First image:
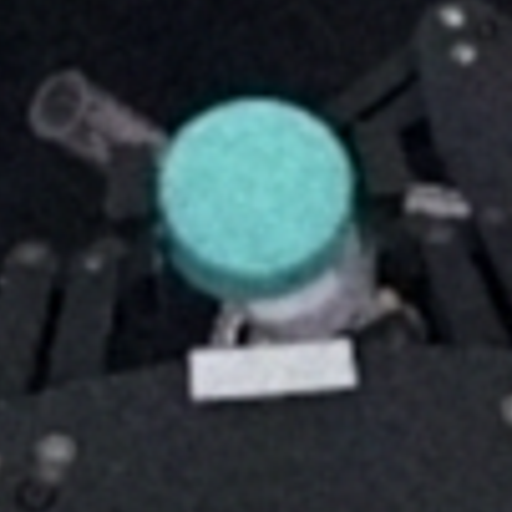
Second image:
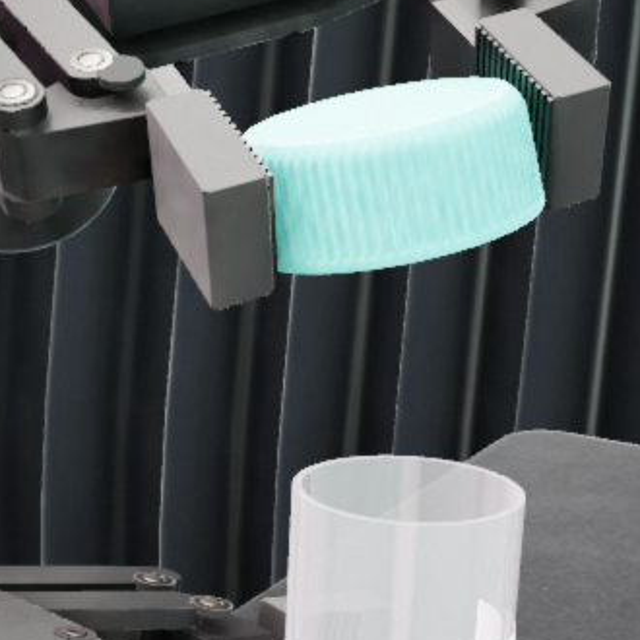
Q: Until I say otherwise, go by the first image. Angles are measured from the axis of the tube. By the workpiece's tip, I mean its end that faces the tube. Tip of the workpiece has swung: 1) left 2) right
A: 1

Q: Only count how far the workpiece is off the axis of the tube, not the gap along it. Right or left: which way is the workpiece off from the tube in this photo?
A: It's off to the right.

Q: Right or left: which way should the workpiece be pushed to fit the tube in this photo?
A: It should be pushed to the left.

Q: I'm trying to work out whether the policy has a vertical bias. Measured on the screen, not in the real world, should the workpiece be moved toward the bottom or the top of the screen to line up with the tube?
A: Top

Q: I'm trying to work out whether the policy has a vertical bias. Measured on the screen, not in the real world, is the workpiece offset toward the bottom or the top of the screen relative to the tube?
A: Bottom

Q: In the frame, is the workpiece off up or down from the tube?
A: down
